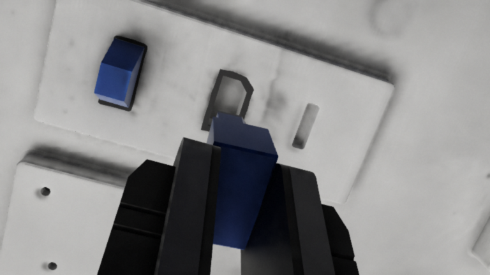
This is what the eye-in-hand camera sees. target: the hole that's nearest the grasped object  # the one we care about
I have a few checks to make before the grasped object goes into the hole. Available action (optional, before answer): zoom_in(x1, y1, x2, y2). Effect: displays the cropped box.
zoom_in(130, 10, 350, 230)
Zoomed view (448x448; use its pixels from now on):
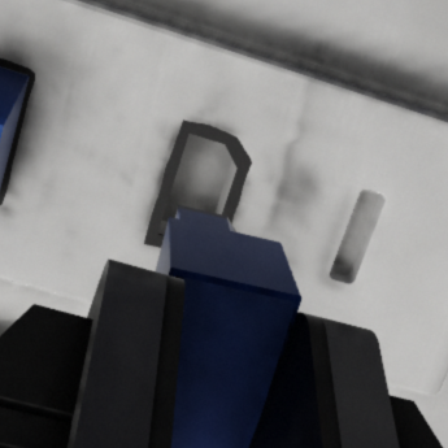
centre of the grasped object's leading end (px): (197, 282)
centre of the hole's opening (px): (200, 192)
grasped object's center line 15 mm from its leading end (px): (202, 337)
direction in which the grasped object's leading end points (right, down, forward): [-0.07, -0.35, 0.93]
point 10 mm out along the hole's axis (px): (202, 207)
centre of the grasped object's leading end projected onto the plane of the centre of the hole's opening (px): (186, 183)
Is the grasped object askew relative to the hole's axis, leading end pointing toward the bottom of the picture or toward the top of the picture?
up
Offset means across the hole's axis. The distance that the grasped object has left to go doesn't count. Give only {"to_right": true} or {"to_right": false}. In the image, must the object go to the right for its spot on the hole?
{"to_right": true}
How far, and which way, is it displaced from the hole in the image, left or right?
2.4 mm left
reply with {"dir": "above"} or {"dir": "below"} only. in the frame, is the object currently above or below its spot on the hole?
{"dir": "above"}
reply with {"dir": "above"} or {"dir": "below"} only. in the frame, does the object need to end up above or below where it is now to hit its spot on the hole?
{"dir": "below"}
